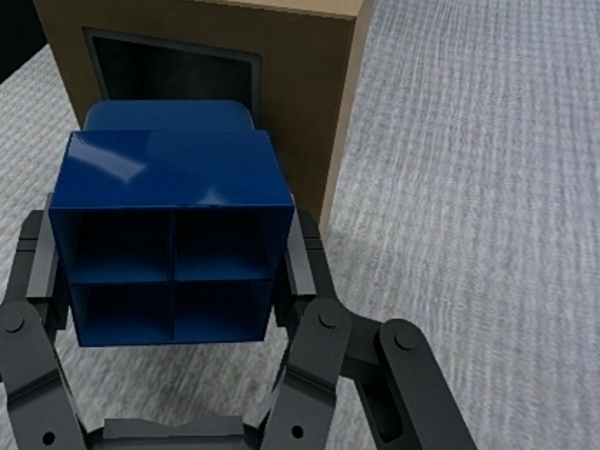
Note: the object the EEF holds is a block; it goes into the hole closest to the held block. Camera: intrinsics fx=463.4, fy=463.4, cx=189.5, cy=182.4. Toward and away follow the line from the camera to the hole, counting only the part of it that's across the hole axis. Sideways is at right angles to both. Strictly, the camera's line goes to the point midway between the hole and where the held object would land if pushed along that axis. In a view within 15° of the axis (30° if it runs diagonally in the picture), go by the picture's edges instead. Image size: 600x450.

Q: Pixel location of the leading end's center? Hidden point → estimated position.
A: [169, 167]
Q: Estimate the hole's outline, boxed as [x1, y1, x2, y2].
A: [91, 35, 251, 188]
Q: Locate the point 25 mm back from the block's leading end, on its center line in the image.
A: [170, 209]
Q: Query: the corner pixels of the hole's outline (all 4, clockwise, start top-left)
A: [91, 35], [251, 61], [251, 188], [125, 155]
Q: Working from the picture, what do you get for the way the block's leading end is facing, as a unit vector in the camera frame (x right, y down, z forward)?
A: [-0.05, -0.63, 0.78]
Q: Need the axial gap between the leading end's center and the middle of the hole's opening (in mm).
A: 19.2 mm
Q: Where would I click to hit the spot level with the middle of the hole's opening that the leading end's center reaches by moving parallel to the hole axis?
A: [189, 135]
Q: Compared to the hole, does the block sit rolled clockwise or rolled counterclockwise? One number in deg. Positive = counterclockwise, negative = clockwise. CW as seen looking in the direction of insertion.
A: -5
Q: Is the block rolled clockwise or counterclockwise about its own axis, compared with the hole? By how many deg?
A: clockwise, 5°
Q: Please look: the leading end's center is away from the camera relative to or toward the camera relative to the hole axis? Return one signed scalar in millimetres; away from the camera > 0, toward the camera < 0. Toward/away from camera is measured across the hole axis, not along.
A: 5.6
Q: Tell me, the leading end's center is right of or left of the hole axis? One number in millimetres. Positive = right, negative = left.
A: 8.6
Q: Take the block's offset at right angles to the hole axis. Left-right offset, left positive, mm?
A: -8.6 mm
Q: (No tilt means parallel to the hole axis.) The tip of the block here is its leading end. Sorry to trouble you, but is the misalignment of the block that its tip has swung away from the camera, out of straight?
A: Yes
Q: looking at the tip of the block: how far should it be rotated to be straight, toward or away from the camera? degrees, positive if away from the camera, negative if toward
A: -23°
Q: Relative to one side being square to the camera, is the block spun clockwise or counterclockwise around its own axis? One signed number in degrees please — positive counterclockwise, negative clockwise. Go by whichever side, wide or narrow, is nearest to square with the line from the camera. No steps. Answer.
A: -1
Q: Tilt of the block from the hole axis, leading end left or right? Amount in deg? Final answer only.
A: left, 19°
